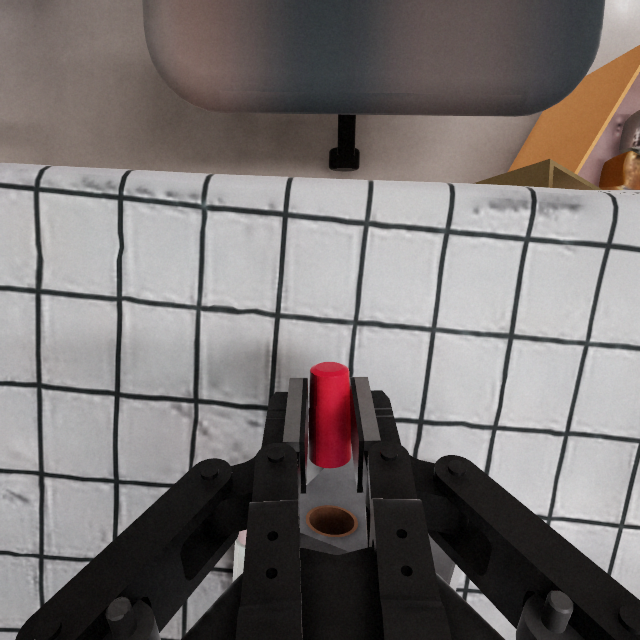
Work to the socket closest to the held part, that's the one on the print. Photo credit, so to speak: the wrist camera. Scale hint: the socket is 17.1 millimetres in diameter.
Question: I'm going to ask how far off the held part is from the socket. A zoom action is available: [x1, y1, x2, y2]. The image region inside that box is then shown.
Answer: [200, 340, 500, 640]
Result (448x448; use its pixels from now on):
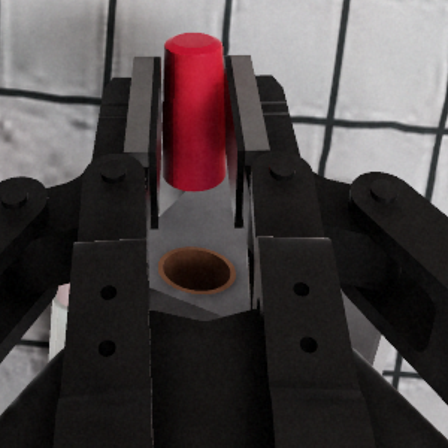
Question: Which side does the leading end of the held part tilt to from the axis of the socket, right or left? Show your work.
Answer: Leading end at (193, 174)
30 mm back along its center line: (193, 66)
If it were straight, that would be at (205, 61)
The difference has a component of 10.9 px left
At about 4.07 px/mm, that's 10.9 / 4.07 = 2.7 mm
Its back end leans asin(2.7 / 30) = 5° that way, so its leading end points right
=> Right
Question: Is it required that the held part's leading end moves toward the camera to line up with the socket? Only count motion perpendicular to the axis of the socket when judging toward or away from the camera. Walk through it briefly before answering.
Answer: Leading end at (193, 174), socket at (196, 269)
Gap along the axis ≈ 23.0 mm
Pushed straight in, it lands at (185, 255)
Its miss has a component of 12.3 px away from the camera
Scale that way ≈ 2.28 px/mm
Offset = 12.3 / 2.28 = 5.4 mm
=> Yes
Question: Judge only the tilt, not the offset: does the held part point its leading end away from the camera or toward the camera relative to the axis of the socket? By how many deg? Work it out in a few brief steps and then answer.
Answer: Leading end at (193, 174)
30 mm back along its center line: (193, 66)
If it were straight, that would be at (205, 61)
The difference has a component of 4.4 px toward the camera
At about 1.26 px/mm, that's 4.4 / 1.26 = 3.5 mm
Its back end leans asin(3.5 / 30) = 7° that way, so its leading end points away from the camera
=> Away, 7°
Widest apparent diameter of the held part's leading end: 64 px
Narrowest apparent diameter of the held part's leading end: 36 px
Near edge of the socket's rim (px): (194, 290)
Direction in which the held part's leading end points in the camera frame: [0.01, 0.96, 0.29]
